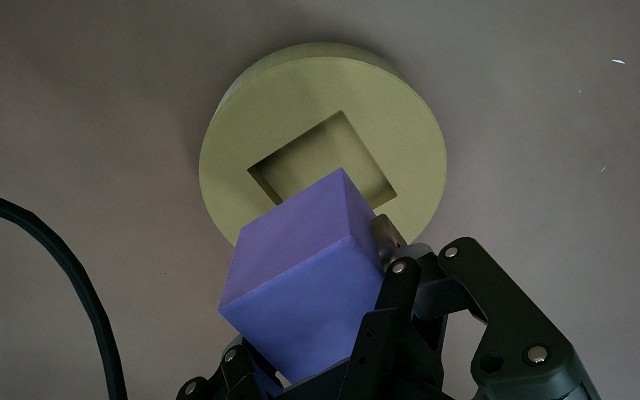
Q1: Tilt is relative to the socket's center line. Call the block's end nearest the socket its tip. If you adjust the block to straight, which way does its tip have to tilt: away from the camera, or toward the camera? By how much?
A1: Toward the camera, 3 degrees

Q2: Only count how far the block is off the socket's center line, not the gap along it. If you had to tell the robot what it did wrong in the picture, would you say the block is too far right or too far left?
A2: I'd say it's too far left.

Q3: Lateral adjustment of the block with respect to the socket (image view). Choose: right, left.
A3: Right

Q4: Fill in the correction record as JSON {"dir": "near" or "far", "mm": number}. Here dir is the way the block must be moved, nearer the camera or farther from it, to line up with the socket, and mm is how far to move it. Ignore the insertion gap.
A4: {"dir": "near", "mm": 6.4}
